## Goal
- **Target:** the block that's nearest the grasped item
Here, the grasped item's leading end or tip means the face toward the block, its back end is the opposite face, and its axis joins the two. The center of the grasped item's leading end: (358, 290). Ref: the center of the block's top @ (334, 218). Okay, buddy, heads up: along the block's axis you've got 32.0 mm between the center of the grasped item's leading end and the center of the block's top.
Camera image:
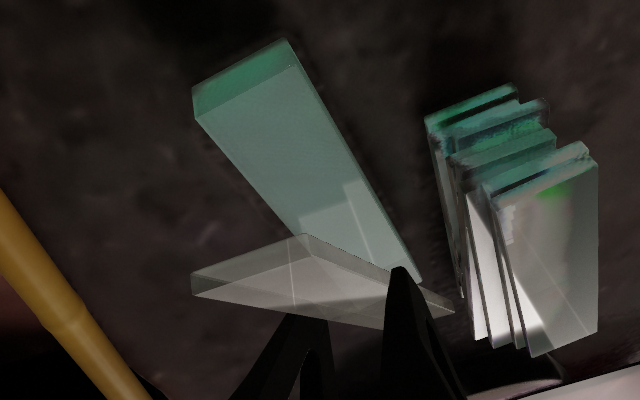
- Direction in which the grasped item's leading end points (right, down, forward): [-0.19, -0.91, 0.38]
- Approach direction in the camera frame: [-0.23, -0.70, 0.68]
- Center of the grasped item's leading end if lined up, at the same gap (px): (361, 296)
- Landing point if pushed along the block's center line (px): (331, 212)

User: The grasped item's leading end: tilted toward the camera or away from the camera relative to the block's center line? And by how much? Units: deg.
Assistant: Toward, 20 degrees

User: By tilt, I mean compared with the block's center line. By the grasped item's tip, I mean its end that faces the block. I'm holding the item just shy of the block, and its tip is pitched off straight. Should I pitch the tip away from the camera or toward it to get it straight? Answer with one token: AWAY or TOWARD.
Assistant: AWAY

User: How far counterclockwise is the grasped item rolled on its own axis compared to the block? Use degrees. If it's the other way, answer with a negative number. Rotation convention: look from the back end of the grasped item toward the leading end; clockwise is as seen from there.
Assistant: 7

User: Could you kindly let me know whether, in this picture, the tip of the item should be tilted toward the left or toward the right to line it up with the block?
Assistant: The tip should be tilted toward the left.

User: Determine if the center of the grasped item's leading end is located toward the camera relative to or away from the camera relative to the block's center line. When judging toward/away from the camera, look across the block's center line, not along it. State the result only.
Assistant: Toward
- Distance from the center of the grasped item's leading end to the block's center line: 3.7 mm
